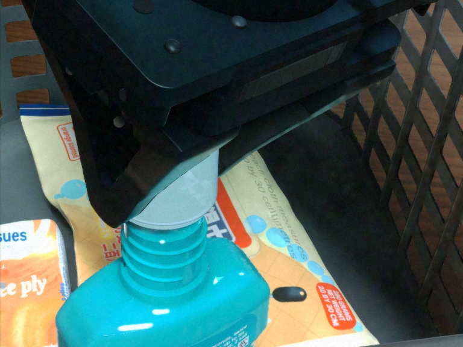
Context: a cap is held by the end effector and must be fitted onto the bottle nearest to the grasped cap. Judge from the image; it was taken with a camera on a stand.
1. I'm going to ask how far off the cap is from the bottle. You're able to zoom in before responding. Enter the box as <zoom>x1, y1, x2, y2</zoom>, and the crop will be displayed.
<zoom>100, 140, 250, 290</zoom>
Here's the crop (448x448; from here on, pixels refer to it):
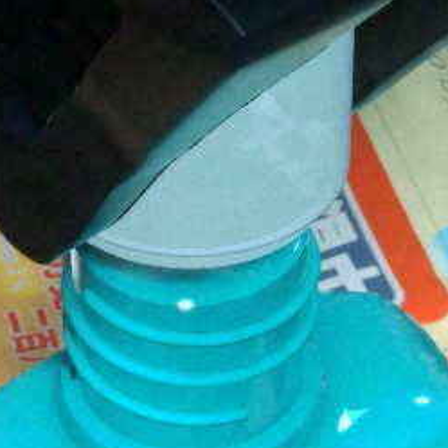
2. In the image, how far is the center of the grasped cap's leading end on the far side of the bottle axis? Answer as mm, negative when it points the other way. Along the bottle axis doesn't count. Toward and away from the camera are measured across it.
-2.6
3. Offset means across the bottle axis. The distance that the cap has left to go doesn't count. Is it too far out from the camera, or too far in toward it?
Too far in toward the camera, 2.6 mm.
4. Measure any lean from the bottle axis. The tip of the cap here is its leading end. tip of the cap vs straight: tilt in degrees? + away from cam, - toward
-5°
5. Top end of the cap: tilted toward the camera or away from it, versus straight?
Away
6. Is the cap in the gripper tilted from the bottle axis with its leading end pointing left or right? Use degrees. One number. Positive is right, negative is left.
-2
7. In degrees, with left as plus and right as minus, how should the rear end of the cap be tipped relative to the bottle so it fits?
+2°
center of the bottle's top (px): (190, 214)
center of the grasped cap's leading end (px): (187, 180)
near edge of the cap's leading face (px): (188, 268)
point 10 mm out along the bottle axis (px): (189, 146)
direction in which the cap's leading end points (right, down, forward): [-0.06, 0.81, 0.58]
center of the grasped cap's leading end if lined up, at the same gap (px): (189, 163)
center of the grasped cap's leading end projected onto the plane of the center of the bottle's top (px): (187, 230)
